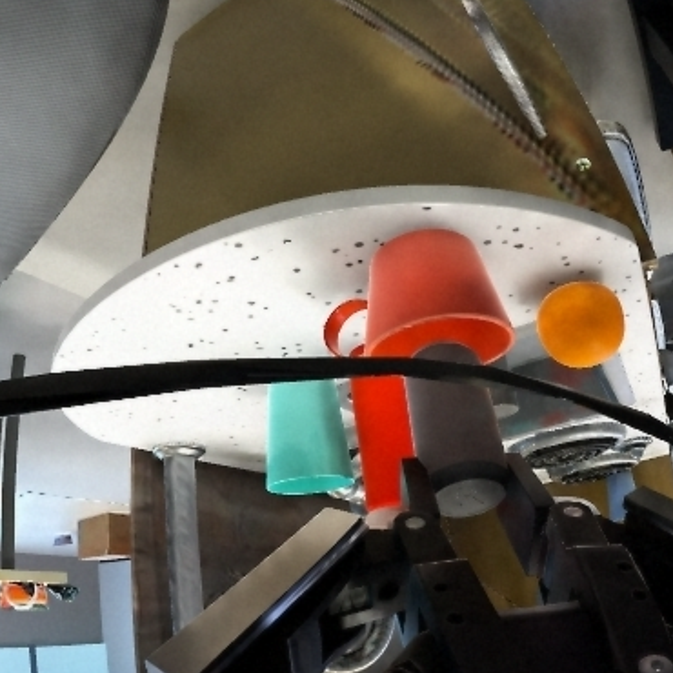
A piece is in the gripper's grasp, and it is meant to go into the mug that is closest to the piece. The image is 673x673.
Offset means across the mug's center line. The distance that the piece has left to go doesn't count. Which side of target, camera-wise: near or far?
Near.

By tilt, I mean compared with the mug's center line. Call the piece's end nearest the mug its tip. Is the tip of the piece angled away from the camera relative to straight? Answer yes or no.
yes
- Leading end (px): (441, 363)
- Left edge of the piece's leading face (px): (406, 370)
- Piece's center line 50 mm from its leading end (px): (465, 487)
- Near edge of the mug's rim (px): (435, 319)
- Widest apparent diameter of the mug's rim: 141 px
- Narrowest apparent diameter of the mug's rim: 55 px
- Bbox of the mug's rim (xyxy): [370, 317, 509, 376]
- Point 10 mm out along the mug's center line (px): (444, 374)
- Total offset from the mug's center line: 14.1 mm
